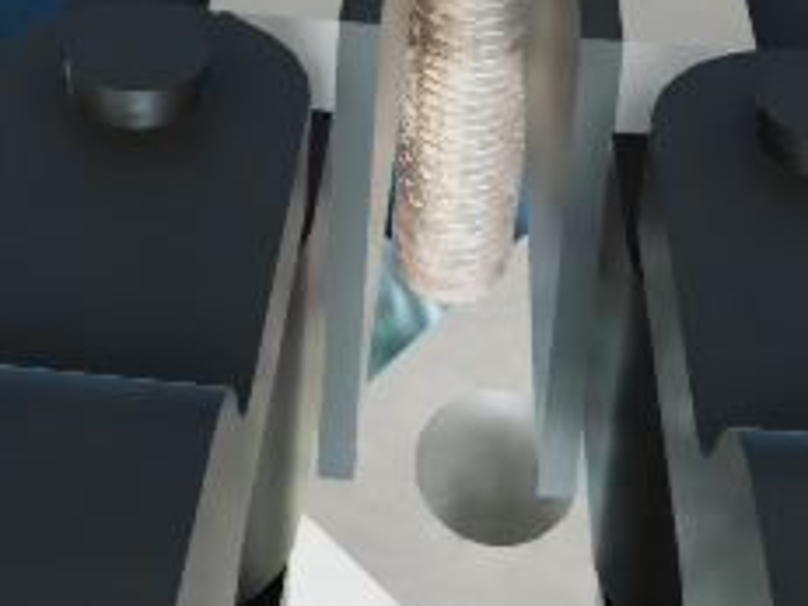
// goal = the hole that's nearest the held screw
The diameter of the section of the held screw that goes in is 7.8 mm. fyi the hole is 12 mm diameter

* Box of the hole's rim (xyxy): [415, 390, 578, 546]
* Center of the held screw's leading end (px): [450, 258]
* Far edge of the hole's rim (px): [505, 390]
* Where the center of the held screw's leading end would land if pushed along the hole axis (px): [430, 434]
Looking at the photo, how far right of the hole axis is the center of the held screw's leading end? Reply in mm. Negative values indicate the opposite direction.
-5.0
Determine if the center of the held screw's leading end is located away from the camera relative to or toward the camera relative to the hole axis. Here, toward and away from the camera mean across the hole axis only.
Away
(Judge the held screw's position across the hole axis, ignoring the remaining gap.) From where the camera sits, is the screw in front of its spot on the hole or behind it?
behind
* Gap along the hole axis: 23.8 mm
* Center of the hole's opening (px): [496, 466]
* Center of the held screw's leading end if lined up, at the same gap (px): [524, 292]
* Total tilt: 1°
